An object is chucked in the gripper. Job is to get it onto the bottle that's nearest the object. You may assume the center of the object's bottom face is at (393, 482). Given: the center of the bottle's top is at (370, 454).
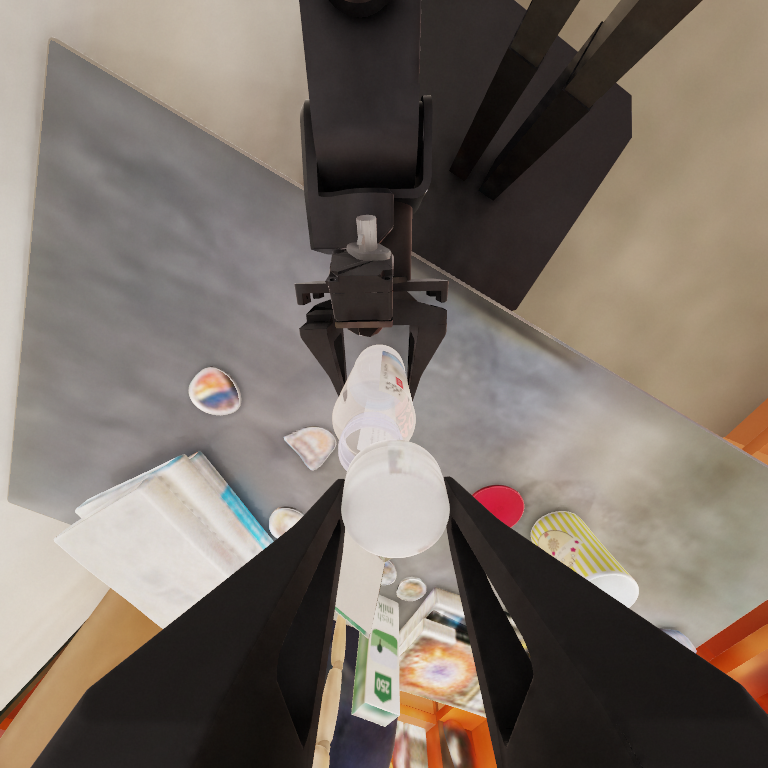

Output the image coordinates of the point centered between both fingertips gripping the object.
(394, 489)

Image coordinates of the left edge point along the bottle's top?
(338, 453)

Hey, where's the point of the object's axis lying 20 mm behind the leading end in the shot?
(395, 515)

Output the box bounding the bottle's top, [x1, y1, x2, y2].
[338, 425, 402, 481]

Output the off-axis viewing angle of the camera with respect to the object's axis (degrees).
34°

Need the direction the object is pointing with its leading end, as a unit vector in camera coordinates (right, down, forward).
[0.01, -0.22, 0.98]

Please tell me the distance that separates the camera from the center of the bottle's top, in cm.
14.4 cm

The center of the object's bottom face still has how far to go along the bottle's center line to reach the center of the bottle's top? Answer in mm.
26.8 mm

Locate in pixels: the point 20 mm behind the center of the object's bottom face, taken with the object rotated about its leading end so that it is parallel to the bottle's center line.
(395, 519)

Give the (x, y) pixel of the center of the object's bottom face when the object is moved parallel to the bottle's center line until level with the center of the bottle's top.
(392, 448)

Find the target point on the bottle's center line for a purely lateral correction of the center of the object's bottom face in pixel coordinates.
(366, 489)

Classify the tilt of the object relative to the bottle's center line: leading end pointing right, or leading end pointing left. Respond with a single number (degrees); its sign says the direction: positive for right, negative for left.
0

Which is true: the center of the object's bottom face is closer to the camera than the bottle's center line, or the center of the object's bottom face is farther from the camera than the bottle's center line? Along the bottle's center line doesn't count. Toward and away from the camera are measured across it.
closer

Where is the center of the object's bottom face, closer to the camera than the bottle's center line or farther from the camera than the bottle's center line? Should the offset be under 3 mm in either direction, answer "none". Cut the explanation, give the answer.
closer

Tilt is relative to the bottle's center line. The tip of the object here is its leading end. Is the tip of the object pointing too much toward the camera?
No

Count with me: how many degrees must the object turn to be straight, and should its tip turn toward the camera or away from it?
5 degrees, toward the camera.
